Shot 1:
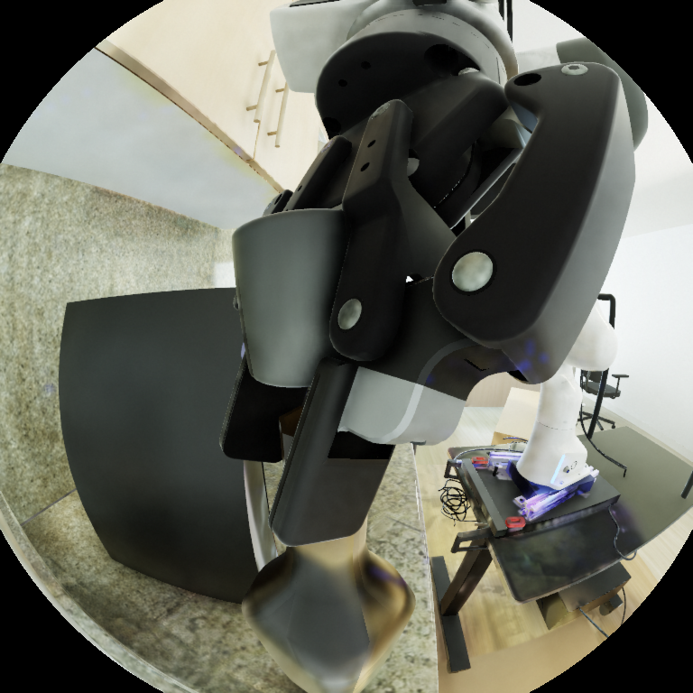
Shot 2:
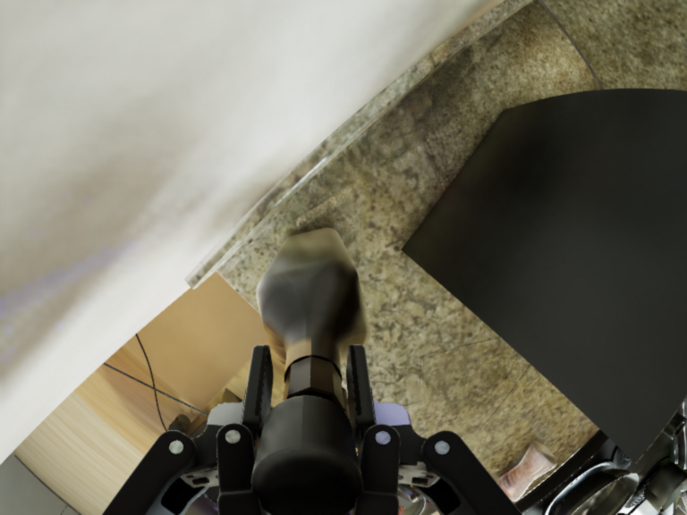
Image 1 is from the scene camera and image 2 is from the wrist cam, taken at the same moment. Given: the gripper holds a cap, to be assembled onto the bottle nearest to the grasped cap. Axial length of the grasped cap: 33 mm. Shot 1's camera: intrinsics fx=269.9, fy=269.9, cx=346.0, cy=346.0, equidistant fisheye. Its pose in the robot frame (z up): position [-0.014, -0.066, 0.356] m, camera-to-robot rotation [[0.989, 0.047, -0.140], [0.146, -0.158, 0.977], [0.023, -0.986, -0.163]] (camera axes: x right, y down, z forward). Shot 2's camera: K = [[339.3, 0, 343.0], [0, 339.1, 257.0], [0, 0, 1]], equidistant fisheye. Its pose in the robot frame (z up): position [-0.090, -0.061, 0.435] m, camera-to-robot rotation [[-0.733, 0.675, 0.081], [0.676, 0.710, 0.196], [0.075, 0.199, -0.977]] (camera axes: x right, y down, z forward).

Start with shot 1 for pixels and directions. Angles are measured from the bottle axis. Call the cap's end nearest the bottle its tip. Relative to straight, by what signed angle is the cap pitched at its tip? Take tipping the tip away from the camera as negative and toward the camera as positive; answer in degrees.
-4°
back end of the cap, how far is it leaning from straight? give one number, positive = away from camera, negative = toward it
-4°
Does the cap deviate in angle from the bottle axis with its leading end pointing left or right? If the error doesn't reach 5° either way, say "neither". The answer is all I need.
right
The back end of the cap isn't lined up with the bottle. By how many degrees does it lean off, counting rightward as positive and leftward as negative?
-7°
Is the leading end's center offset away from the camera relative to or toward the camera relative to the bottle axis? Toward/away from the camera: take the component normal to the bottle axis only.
toward
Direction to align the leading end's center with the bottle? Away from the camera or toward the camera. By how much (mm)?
away, 3.6 mm
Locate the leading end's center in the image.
(313, 365)
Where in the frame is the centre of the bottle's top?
(324, 420)
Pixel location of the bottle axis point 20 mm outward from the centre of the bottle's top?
(324, 348)
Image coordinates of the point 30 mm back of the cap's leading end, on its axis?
(300, 238)
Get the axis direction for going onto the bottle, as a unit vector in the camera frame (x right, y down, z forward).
[-0.02, 0.99, 0.16]
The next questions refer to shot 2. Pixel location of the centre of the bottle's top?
(312, 412)
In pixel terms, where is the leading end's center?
(307, 431)
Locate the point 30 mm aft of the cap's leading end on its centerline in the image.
(307, 486)
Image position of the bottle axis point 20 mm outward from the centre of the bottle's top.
(312, 445)
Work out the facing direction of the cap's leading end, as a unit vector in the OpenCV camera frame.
[-0.09, -0.06, 0.99]
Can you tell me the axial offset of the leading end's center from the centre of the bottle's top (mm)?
16.4 mm
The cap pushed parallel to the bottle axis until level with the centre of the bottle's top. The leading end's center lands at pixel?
(308, 404)
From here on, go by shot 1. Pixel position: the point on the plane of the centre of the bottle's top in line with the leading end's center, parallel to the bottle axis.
(314, 426)
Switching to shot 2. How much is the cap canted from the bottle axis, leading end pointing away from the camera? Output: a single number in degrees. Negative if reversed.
8
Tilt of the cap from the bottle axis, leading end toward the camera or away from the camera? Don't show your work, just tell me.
away
